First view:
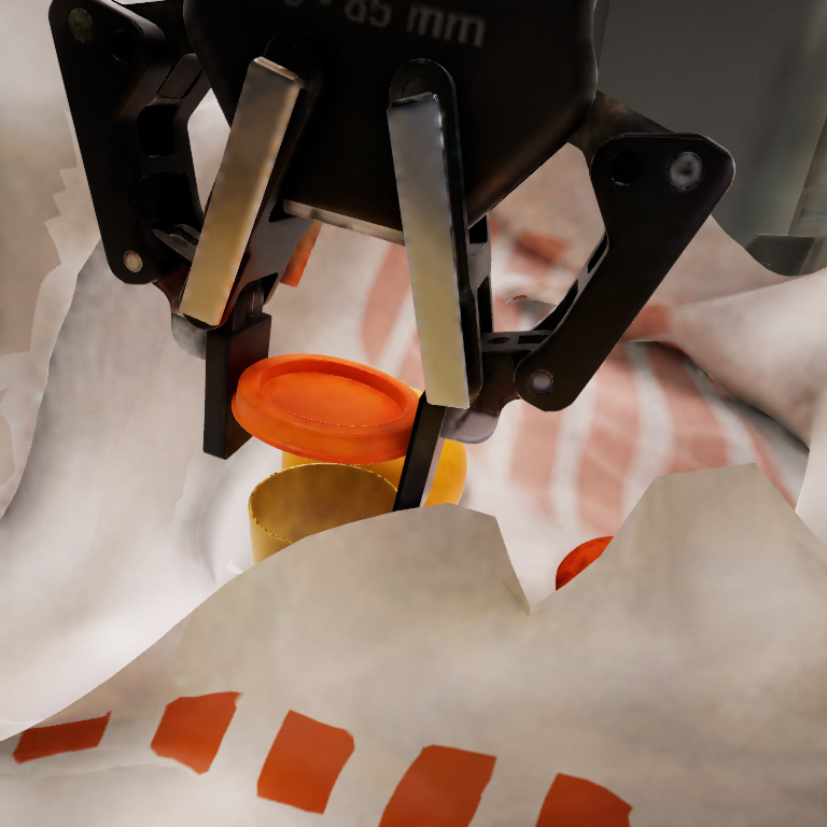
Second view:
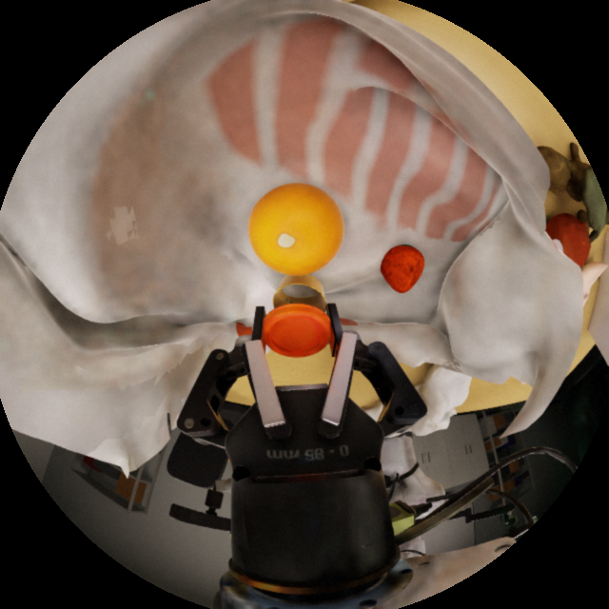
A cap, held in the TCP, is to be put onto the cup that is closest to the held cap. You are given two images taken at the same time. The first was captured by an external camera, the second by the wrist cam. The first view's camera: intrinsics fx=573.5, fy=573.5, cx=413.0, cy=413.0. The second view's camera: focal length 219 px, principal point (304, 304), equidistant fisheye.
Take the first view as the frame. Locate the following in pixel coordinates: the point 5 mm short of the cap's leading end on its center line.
(332, 398)

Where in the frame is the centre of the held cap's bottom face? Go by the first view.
(330, 414)

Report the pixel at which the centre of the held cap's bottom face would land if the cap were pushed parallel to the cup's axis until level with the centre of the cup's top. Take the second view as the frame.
(300, 306)

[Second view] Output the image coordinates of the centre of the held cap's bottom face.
(297, 329)

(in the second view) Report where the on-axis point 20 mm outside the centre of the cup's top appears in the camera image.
(297, 321)

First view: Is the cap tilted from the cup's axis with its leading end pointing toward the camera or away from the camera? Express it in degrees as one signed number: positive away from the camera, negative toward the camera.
1.6

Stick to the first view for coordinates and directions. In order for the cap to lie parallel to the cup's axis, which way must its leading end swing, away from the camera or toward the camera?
Toward

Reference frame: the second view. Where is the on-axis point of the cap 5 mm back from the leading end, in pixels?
(297, 334)

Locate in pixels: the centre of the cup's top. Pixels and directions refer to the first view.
(327, 499)

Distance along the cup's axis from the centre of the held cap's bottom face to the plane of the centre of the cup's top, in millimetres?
28.1 mm

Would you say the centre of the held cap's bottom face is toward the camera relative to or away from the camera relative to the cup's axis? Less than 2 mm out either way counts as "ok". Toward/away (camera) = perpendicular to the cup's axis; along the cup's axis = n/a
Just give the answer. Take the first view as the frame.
ok

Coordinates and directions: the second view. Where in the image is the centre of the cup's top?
(299, 305)

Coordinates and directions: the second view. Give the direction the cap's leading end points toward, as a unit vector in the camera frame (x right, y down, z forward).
[-0.04, -0.62, 0.79]

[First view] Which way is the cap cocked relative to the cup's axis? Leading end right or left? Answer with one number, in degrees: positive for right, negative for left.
-6.7

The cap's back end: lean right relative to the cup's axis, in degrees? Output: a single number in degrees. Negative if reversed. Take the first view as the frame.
6.7

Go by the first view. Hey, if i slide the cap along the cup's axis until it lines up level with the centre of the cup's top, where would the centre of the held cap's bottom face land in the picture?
(329, 501)

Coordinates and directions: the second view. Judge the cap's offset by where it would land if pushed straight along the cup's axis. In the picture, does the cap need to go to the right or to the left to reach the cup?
It needs to go to the left.

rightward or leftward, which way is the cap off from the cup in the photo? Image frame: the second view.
rightward

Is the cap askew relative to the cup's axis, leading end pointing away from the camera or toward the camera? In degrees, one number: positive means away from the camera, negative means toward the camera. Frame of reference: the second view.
1.8

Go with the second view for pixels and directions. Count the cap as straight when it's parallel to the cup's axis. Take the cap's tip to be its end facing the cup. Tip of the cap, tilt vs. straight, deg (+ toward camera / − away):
-1.8°
